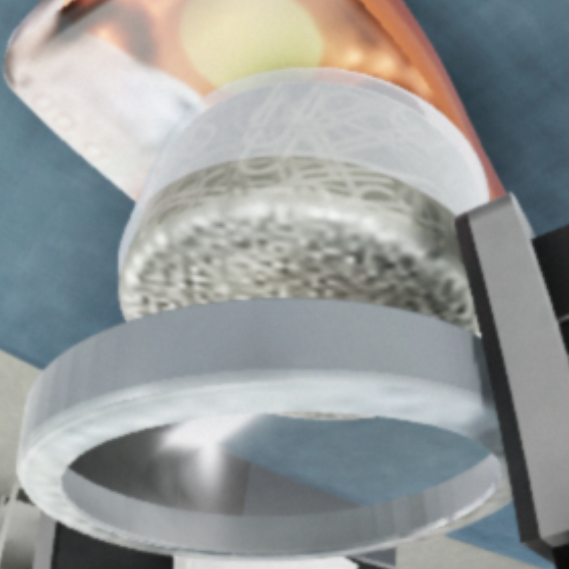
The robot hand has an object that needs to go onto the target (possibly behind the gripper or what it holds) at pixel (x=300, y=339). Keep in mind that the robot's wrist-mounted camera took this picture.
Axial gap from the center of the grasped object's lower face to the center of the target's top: 20 mm
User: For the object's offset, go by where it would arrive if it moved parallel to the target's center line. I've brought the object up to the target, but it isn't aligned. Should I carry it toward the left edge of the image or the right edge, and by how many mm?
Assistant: The right edge, 1 mm
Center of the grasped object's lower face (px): (279,447)
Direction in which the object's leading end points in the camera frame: [-0.08, -0.85, 0.52]
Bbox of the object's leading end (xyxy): [26, 296, 529, 517]
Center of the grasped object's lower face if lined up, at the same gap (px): (283,462)
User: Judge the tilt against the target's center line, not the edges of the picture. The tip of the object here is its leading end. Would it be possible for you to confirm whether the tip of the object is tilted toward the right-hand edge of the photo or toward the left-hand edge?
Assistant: It is tilted toward the left-hand edge.
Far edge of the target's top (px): (288,421)
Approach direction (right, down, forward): [0.07, -0.84, 0.54]
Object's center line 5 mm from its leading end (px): (280,485)
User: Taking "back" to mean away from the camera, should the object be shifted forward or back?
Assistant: back
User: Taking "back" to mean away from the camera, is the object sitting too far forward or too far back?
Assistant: too far forward
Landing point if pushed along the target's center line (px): (297,320)
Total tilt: 9°
